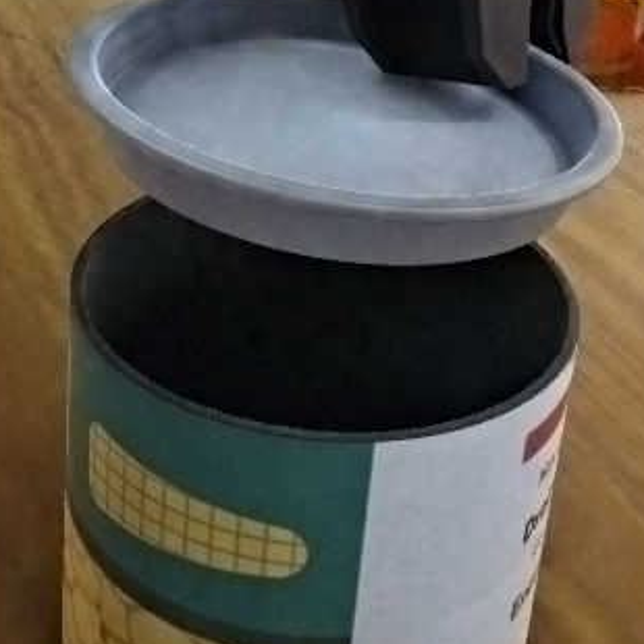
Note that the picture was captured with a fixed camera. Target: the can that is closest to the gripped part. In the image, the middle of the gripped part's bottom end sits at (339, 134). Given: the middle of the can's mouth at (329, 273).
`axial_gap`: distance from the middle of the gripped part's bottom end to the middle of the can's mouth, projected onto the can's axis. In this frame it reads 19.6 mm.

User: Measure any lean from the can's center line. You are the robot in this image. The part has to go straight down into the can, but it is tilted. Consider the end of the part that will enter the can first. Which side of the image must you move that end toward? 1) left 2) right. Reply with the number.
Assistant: 2
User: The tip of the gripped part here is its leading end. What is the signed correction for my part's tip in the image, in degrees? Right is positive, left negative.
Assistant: 4°
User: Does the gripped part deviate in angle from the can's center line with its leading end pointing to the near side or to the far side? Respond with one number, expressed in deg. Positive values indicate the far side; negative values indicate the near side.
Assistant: +2
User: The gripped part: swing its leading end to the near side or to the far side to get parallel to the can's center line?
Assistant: Near side
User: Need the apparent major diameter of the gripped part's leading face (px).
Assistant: 485
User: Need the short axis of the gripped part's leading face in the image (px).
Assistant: 208
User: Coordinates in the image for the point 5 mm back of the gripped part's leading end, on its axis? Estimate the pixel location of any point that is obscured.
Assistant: (345, 97)
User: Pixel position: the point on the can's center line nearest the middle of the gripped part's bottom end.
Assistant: (342, 134)
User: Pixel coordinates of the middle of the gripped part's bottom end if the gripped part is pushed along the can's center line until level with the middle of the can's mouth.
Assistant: (326, 273)
